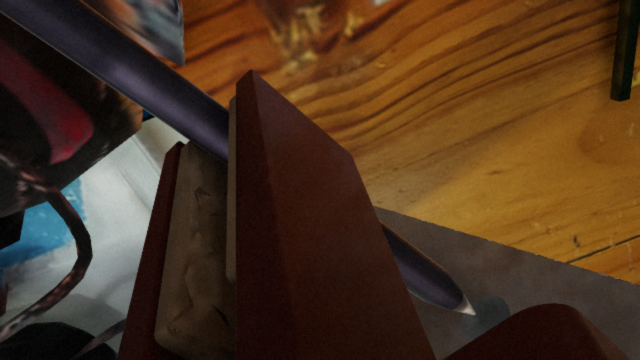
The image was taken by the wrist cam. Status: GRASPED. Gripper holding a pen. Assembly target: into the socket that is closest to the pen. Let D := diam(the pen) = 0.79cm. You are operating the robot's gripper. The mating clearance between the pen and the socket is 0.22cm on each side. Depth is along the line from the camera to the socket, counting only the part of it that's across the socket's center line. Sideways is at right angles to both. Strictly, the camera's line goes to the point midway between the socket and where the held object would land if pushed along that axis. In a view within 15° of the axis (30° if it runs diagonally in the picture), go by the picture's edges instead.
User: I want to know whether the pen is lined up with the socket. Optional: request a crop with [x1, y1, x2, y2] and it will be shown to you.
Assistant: [370, 220, 510, 360]
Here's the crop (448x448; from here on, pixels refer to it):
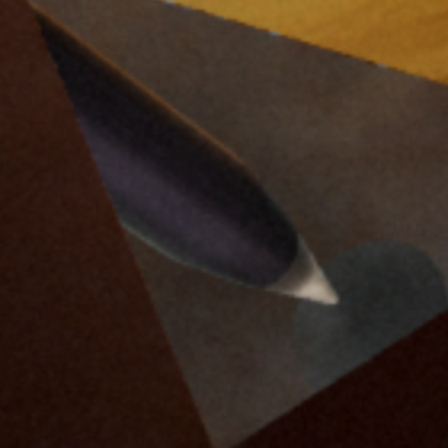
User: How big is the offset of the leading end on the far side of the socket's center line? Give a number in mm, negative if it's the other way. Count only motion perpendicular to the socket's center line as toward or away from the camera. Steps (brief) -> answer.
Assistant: Leading end at [332, 299], socket at [368, 320]
Gap along the axis ≈ 2.1 mm
Pushed straight in, it lands at [349, 312]
Its miss has a component of 20.3 px away from the camera
Scale that way ≈ 11.47 px/mm
Offset = 20.3 / 11.47 = 1.8 mm
Answer: 1.8
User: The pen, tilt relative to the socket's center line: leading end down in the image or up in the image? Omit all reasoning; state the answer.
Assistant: up
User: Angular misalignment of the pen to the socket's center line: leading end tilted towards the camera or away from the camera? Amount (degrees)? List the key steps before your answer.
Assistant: If it were straight, the pen would be seen about 41° from end-on
It's seen about 38° from end-on
Its back end leans 41 - 38 = 3° towards the camera, so its leading end points away from the camera
Answer: away, 3°
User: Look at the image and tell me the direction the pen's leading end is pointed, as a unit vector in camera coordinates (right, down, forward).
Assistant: [0.68, 0.50, 0.54]
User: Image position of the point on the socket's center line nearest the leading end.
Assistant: [351, 307]
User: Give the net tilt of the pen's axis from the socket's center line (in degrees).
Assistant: 4°
